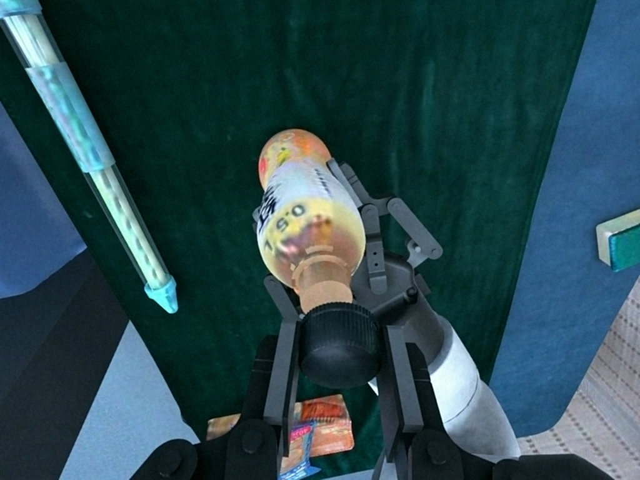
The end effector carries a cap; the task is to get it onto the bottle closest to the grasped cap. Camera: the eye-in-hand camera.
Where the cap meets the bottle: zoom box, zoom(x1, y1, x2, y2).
zoom(220, 190, 430, 400)
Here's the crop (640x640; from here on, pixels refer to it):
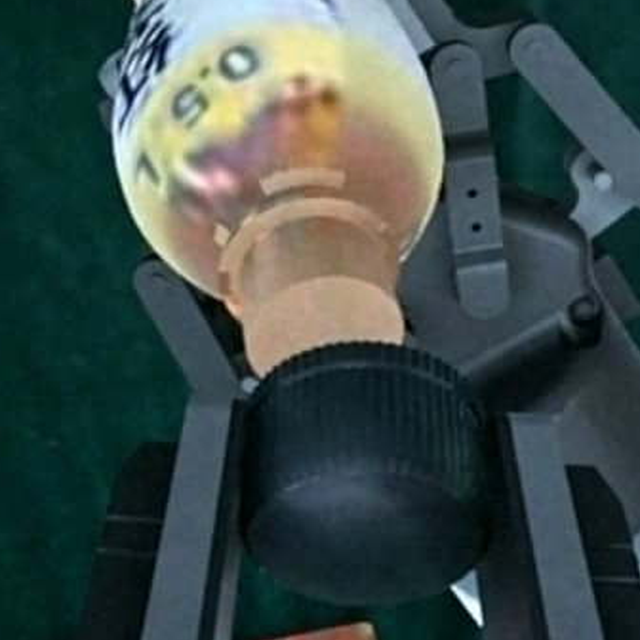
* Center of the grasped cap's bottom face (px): (363, 421)
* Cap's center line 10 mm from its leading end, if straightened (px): (379, 485)
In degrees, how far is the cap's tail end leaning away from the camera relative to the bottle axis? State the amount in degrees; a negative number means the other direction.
2
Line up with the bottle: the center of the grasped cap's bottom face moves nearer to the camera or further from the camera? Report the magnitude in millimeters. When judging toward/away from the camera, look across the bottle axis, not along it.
Further, 11.3 mm
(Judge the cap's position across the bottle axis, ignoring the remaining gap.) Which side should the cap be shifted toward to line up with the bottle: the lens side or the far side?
the far side
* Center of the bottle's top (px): (325, 339)
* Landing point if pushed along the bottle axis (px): (328, 281)
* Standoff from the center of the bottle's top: 27.6 mm
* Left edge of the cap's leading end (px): (247, 431)
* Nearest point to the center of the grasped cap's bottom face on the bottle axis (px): (358, 483)
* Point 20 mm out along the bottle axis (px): (348, 438)
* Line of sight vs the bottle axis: 44°
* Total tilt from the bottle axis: 11°
